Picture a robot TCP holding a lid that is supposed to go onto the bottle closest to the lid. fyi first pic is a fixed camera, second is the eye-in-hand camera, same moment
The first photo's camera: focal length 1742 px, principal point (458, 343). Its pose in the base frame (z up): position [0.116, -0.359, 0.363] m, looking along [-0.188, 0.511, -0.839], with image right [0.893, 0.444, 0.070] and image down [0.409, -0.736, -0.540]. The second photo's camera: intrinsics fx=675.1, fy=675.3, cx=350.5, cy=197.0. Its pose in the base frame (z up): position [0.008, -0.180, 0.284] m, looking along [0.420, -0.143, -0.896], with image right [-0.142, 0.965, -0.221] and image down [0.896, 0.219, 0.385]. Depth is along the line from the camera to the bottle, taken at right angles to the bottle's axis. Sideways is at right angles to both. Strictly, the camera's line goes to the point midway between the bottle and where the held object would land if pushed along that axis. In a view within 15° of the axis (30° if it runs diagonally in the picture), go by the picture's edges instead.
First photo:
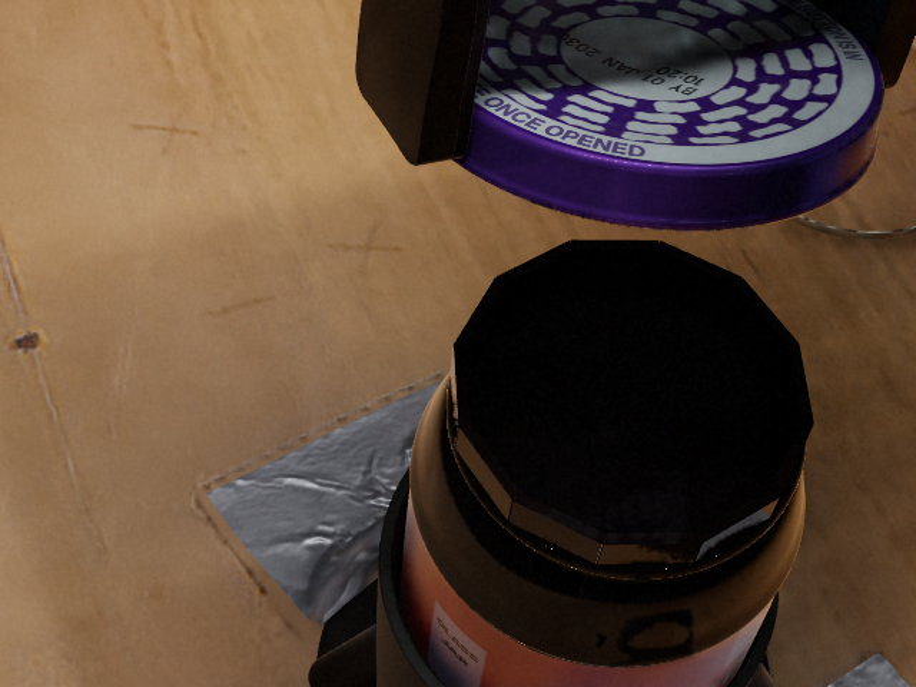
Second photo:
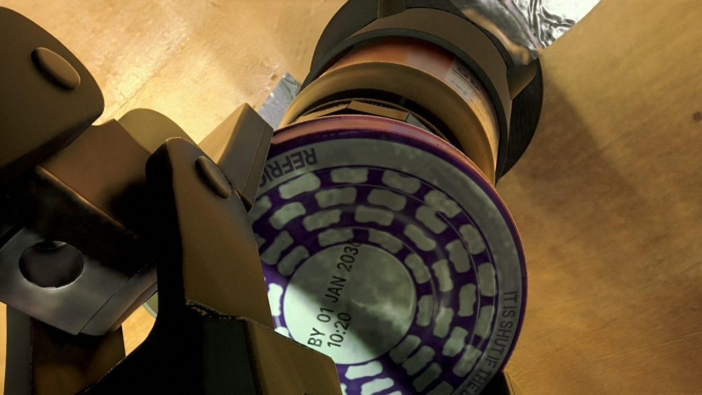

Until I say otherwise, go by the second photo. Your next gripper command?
Tilt the lid's back end 16° left and 13° farther from the camera, pivoting on its leading end. Move the lid 4.9 mm left and 13.6 mm farther from the camera. Then guide it straight on.
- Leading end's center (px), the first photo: (639, 102)
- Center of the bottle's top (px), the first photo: (632, 383)
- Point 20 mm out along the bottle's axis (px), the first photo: (652, 316)
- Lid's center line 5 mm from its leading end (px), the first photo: (644, 70)
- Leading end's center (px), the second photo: (346, 288)
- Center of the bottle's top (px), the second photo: (357, 215)
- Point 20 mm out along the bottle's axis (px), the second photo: (340, 248)
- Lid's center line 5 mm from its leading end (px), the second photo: (349, 300)
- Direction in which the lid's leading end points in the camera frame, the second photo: [-0.12, -0.31, 0.94]
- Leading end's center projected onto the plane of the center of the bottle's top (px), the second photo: (393, 182)
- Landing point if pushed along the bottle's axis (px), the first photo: (587, 318)
